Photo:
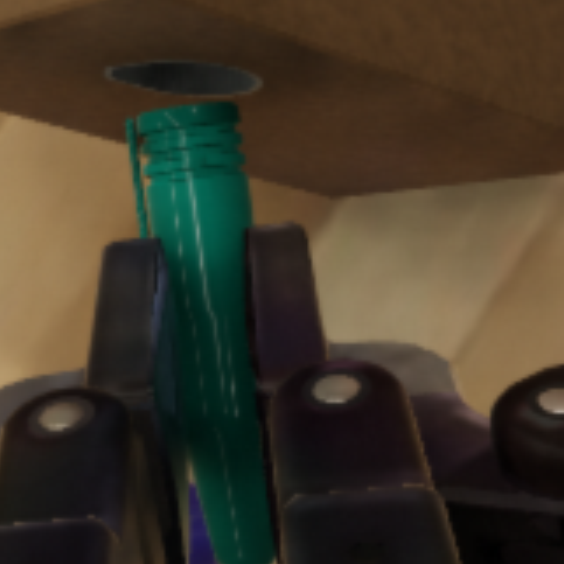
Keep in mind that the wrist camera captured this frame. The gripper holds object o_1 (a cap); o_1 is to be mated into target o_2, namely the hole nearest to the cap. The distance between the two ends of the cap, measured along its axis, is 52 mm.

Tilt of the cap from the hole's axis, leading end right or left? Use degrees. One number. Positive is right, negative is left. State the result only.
-12.4

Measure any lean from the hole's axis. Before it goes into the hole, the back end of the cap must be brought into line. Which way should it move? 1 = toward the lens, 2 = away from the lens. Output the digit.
1

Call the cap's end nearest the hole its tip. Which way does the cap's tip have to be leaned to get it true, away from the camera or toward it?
Away

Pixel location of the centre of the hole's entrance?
x=182, y=78

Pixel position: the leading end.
x=180, y=109

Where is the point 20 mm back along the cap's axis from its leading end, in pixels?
x=205, y=281

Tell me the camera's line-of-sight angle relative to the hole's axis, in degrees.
75.4 degrees

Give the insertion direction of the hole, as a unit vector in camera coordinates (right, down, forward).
[0.09, -0.96, 0.28]

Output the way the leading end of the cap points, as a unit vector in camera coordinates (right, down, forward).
[-0.14, -0.98, 0.14]

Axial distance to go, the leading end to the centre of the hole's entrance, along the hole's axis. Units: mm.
4 mm

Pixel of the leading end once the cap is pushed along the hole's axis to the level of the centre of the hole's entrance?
x=182, y=78
